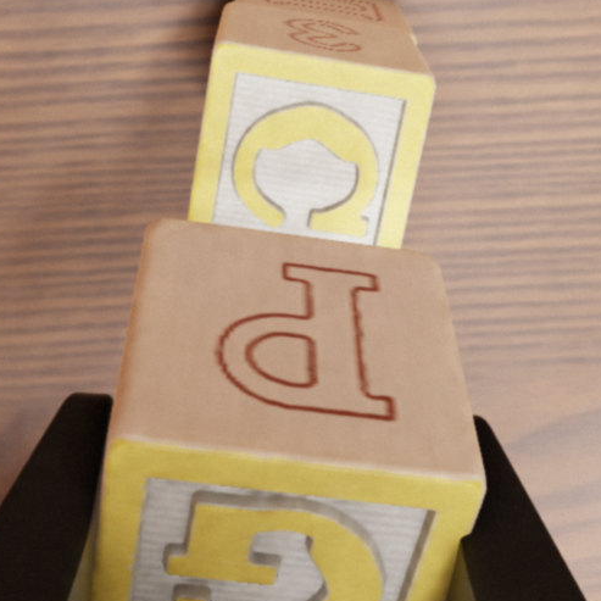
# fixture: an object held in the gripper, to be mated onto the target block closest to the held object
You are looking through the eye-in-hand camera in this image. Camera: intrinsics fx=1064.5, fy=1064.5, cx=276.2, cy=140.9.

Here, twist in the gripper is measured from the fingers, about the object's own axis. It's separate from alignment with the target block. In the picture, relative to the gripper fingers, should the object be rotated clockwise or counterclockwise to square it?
It should be rotated counterclockwise.
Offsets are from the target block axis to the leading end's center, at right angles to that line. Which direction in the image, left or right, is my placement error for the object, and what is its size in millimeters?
Left, 5 mm
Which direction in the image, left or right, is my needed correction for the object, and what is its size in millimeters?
Right, 5 mm
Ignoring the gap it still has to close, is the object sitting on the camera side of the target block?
No
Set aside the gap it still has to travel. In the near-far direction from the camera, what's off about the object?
It's too far from the camera.
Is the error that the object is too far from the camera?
Yes
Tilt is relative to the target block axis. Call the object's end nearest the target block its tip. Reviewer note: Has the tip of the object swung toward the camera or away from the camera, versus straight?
The tip has swung 13° toward the camera.
